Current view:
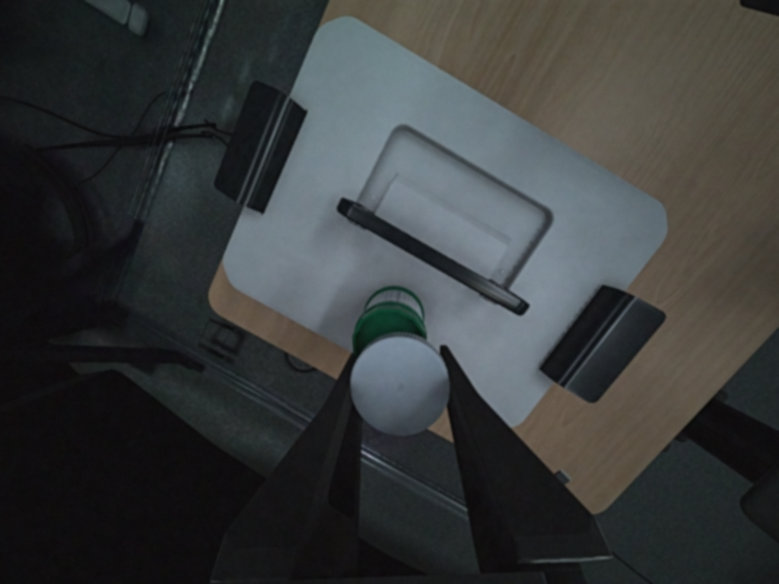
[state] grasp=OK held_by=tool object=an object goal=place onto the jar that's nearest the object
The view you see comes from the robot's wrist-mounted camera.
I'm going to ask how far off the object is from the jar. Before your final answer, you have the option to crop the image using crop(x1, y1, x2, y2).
crop(300, 250, 520, 470)
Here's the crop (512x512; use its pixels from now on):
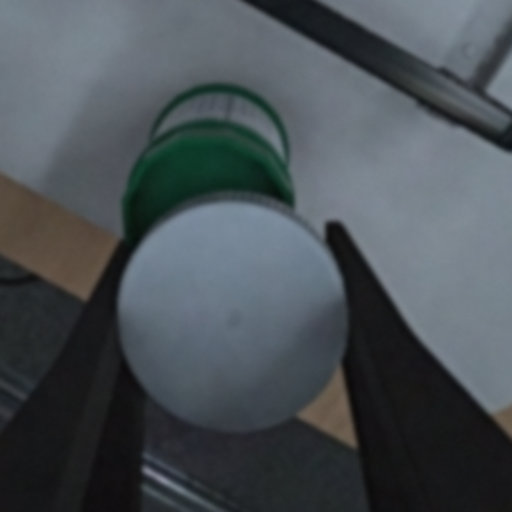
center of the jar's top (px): (207,220)
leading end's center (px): (233,299)
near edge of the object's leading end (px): (244,191)
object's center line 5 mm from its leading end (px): (232,309)
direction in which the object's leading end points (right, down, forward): [0.08, -0.01, 1.00]
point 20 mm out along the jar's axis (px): (199,266)
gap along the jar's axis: 8.5 mm
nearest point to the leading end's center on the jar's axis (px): (204,238)
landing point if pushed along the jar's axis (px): (234,278)
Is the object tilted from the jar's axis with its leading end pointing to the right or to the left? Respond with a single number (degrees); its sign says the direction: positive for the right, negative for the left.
2
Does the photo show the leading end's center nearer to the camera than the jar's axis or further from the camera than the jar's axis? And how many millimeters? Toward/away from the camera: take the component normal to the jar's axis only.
further, 11.6 mm
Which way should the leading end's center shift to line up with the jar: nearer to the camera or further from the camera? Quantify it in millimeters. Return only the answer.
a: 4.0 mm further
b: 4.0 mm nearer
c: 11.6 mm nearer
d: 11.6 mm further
c
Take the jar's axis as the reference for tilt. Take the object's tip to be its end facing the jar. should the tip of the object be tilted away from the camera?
no
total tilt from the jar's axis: 10°
